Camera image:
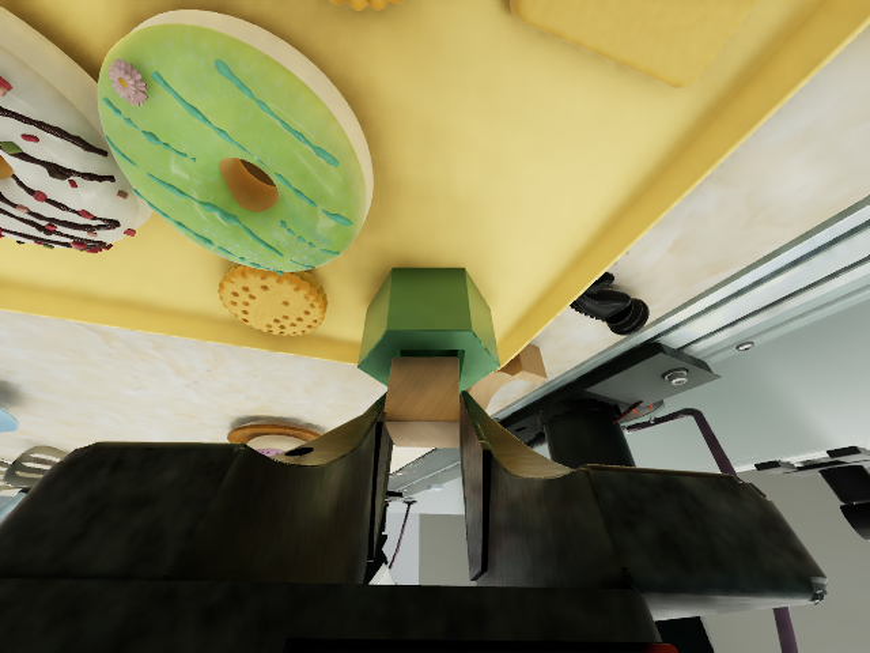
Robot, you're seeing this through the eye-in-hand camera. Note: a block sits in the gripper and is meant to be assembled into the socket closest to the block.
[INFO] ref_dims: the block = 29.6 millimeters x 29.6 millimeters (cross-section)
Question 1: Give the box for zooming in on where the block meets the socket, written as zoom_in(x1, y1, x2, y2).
zoom_in(360, 310, 500, 450)
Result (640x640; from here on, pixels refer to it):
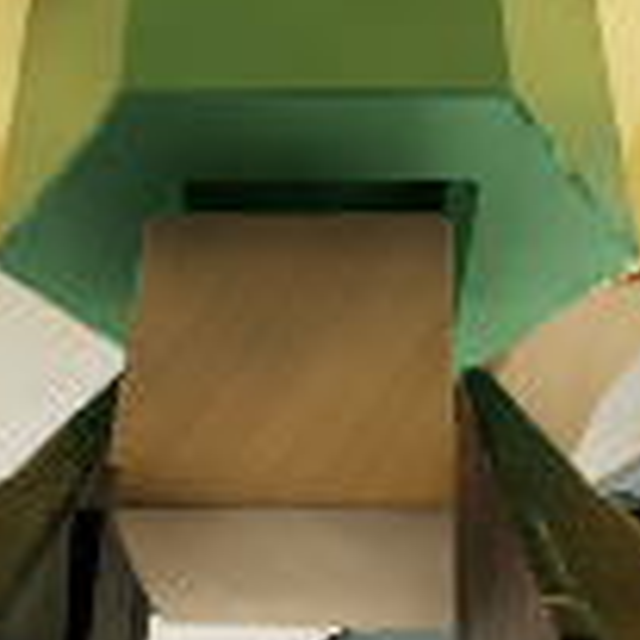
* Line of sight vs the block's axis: 58.3 degrees
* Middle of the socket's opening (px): (315, 264)
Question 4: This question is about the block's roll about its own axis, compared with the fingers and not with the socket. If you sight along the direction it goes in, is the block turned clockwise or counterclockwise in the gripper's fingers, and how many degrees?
Counterclockwise, 5.1 degrees
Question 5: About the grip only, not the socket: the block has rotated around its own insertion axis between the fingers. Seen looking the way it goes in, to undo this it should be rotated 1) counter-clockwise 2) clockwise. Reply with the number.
2
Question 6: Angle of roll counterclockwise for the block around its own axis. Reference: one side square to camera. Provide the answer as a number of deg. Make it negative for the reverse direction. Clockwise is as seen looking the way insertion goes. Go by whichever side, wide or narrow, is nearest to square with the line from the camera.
6.6
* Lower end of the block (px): (309, 292)
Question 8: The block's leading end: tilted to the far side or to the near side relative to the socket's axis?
Far side
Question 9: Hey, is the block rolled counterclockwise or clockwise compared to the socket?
Counterclockwise
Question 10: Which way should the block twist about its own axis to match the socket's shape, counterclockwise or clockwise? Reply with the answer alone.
Clockwise
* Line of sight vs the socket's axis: 60.4 degrees
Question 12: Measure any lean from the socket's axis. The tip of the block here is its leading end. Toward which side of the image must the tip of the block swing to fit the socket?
Left
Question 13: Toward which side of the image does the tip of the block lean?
Right
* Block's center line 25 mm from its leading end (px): (294, 524)
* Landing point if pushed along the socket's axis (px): (309, 266)
